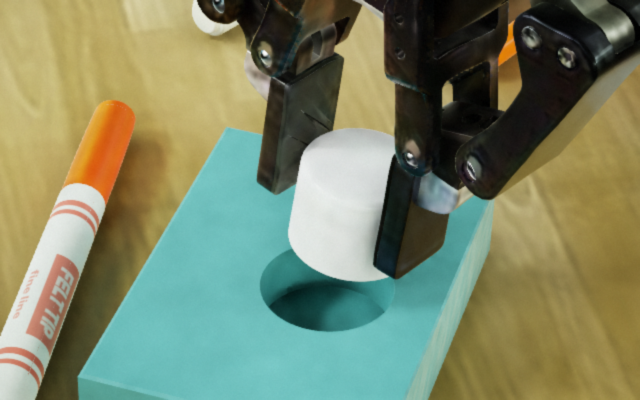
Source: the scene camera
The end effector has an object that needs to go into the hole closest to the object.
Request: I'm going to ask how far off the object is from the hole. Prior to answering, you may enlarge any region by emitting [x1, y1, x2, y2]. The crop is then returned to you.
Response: [250, 100, 530, 380]
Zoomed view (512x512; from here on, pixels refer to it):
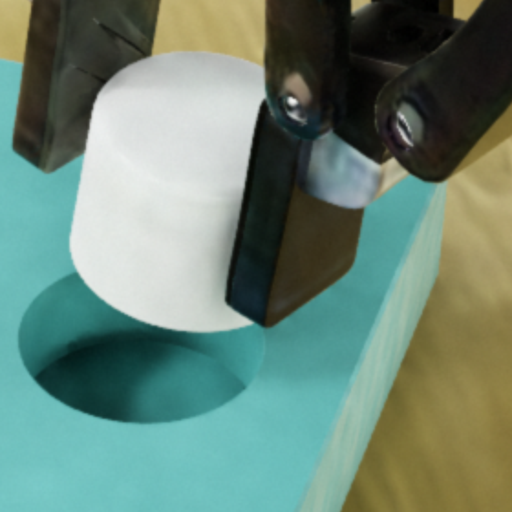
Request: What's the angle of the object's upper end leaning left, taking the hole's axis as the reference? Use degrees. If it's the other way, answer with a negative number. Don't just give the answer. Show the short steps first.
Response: Bottom at (185, 254)
20 mm back along its center line: (204, 150)
If it were straight, that would be at (190, 148)
The difference has a component of 14.0 px right
At about 6.93 px/mm, that's 14.0 / 6.93 = 2.0 mm
Its upper end leans asin(2.0 / 20) = 6° that way, so its bottom points left
Answer: -6
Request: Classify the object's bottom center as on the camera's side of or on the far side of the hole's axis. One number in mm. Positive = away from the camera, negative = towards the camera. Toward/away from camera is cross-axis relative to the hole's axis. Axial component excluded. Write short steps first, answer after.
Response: Bottom at (185, 254), hole at (141, 340)
Gap along the axis ≈ 10.6 mm
Pushed straight in, it lands at (182, 308)
Its miss has a component of 33.3 px away from the camera
Scale that way ≈ 4.42 px/mm
Offset = 33.3 / 4.42 = 7.5 mm
Answer: 7.5
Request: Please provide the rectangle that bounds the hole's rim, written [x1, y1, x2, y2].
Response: [17, 260, 265, 423]
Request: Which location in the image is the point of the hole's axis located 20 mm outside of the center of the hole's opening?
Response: (145, 236)
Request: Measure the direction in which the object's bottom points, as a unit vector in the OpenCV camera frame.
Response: [-0.13, 0.76, 0.63]
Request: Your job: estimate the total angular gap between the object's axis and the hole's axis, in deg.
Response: 6
